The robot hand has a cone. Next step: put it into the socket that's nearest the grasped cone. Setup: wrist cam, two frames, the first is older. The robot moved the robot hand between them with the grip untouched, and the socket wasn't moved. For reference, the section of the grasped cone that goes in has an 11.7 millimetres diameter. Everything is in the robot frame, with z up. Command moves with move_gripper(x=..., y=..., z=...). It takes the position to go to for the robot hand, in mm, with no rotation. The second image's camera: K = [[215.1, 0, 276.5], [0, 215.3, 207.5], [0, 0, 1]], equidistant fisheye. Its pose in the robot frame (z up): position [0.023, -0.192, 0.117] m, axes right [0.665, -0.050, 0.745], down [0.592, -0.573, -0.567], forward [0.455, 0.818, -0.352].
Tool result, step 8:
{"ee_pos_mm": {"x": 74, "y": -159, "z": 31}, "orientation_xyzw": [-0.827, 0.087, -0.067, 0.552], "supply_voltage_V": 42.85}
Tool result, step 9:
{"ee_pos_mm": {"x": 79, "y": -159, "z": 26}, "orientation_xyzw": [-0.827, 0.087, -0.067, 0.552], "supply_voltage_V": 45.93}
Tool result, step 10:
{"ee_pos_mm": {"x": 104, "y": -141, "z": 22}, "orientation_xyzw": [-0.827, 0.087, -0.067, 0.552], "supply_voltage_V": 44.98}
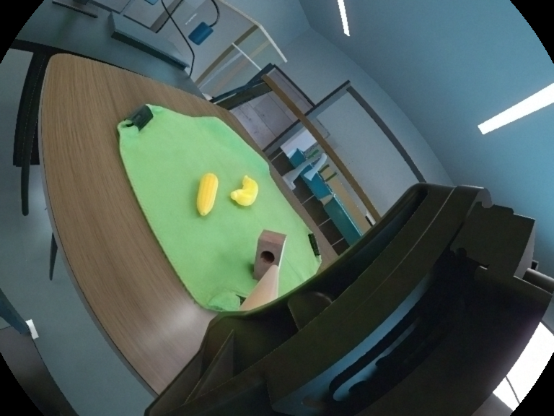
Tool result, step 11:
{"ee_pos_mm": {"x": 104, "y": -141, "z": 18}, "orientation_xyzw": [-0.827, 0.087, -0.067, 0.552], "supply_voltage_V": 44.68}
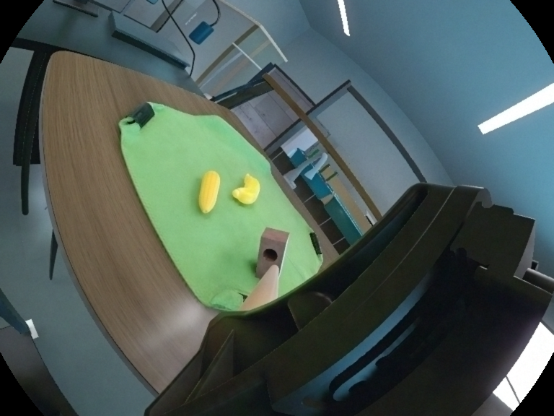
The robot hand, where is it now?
{"x": 104, "y": -141, "z": 18}

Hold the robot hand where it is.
move_gripper(x=104, y=-141, z=18)
